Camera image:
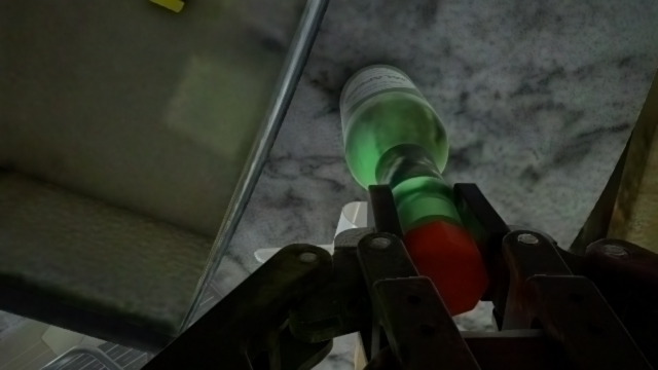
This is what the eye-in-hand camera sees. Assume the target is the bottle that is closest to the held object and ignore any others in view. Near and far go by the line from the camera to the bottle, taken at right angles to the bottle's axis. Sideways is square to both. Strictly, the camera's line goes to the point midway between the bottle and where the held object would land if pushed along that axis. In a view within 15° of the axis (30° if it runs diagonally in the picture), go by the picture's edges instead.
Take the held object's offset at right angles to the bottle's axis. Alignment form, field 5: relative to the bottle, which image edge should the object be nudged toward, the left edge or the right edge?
Right edge
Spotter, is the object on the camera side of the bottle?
Yes
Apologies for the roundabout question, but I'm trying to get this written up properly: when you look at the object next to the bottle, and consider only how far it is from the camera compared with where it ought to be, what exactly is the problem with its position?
It's too close to the camera
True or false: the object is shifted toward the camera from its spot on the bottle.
True
